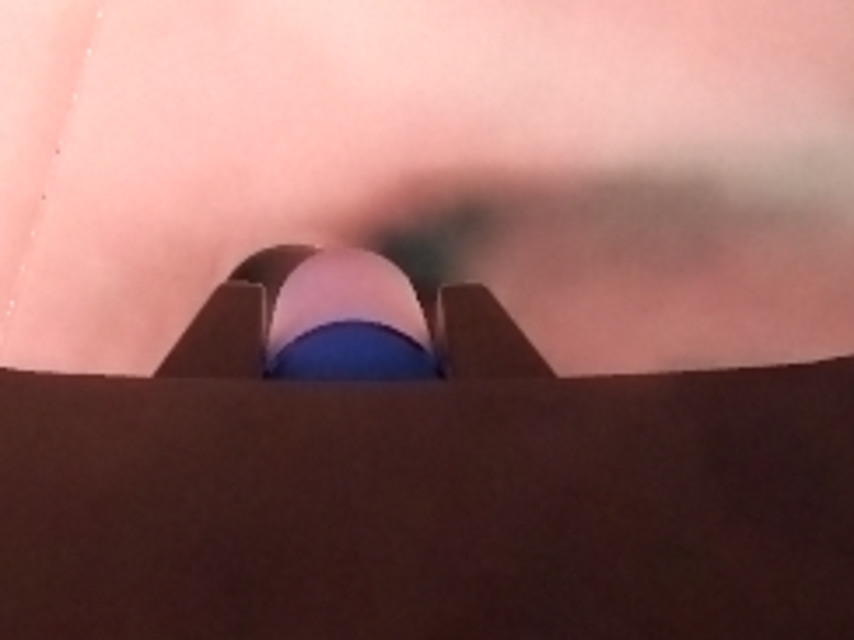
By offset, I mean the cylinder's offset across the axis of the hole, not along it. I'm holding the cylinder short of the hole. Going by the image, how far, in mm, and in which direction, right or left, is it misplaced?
6 mm, right
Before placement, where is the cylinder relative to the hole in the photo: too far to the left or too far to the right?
It's too far to the right.
